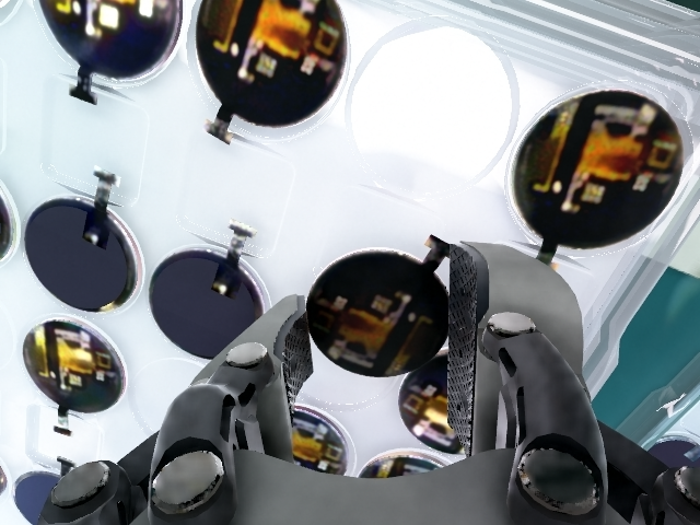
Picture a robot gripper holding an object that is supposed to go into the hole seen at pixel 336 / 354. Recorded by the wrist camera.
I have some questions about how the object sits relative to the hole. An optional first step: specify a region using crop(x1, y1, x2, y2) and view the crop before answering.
crop(180, 10, 610, 440)
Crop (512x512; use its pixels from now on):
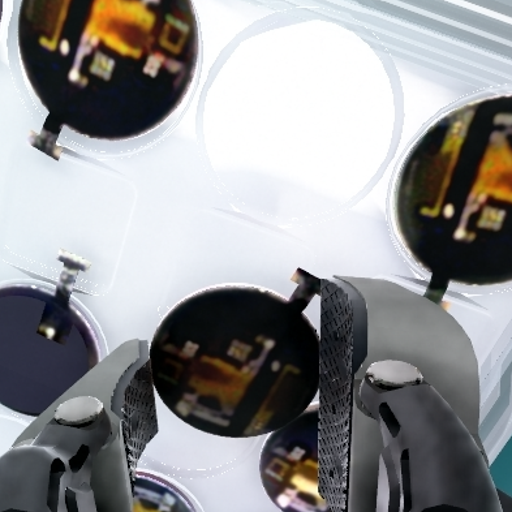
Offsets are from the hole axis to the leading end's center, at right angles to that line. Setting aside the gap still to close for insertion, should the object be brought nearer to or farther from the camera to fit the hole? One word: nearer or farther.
farther
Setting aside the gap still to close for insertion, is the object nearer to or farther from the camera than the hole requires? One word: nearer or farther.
nearer
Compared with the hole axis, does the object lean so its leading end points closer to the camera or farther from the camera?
Closer
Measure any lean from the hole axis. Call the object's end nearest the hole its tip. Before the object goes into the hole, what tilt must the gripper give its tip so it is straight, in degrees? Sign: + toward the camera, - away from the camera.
-3°
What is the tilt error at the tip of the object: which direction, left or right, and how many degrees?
Left, 5°
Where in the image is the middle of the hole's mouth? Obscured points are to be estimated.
[185, 410]
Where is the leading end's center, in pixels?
[235, 362]
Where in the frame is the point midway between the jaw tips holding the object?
[235, 352]
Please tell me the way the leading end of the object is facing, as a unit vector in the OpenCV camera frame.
[0.07, -0.39, 0.92]
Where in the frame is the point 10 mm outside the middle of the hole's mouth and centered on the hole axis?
[179, 428]
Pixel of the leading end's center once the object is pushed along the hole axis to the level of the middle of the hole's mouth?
[238, 344]
